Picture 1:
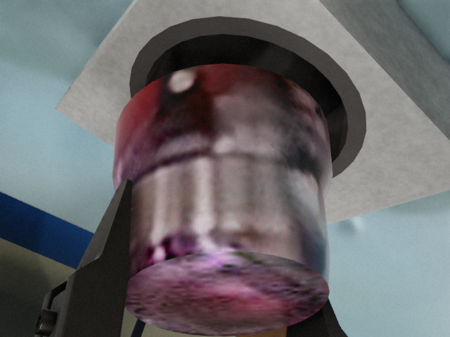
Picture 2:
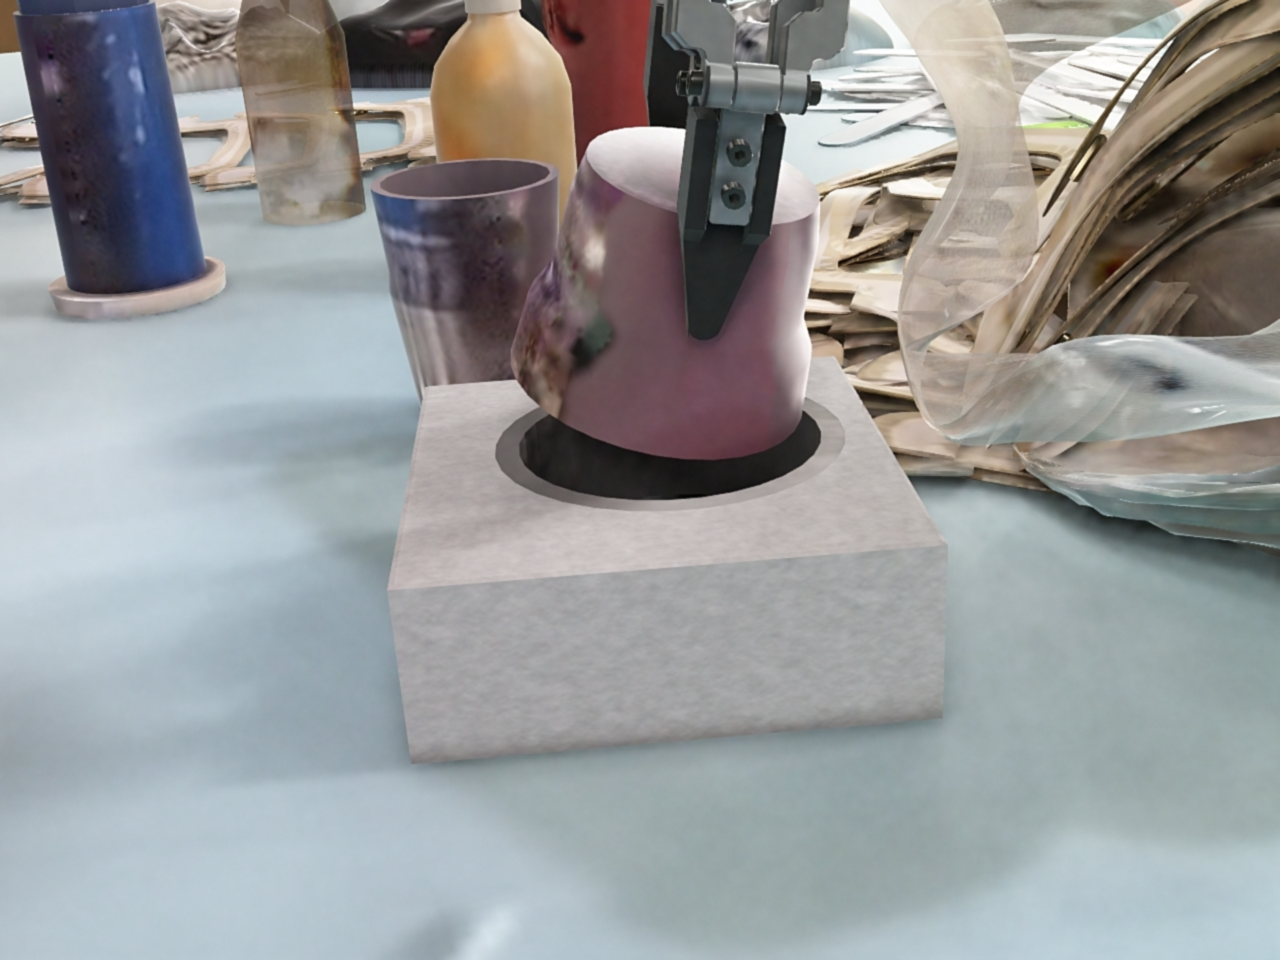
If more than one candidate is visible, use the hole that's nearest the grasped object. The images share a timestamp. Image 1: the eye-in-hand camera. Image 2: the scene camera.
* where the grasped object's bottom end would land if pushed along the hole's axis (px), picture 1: (233, 120)
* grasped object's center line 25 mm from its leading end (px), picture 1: (223, 203)
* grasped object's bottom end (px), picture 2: (657, 377)
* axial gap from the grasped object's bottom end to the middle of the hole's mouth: 17.1 mm
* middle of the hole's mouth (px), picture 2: (669, 437)
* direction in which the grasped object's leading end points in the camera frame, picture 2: [-0.19, 0.83, 0.53]
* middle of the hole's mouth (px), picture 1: (241, 122)

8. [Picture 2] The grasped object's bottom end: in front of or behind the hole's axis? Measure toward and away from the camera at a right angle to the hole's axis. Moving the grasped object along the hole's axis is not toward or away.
behind
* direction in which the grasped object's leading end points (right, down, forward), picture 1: [-0.02, -0.77, 0.64]

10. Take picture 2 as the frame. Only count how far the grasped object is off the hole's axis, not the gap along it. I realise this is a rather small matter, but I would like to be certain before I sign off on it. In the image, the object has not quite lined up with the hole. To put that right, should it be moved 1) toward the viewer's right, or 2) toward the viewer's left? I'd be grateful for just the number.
1

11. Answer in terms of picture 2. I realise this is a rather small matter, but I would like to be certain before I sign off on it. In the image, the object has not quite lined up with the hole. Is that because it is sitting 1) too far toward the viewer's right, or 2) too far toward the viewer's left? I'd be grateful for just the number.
2
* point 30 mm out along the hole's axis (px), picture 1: (222, 180)

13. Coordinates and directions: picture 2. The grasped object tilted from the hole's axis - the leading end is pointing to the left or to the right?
left

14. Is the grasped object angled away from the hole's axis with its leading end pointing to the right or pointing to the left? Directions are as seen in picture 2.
left
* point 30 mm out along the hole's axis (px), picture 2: (664, 336)
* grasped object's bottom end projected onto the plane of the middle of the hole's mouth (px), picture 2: (660, 434)
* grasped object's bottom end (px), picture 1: (222, 151)

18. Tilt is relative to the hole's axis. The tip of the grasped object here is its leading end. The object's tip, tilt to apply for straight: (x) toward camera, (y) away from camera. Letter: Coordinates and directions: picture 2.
x

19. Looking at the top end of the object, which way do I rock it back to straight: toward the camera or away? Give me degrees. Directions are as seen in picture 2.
Away from the camera, 9°
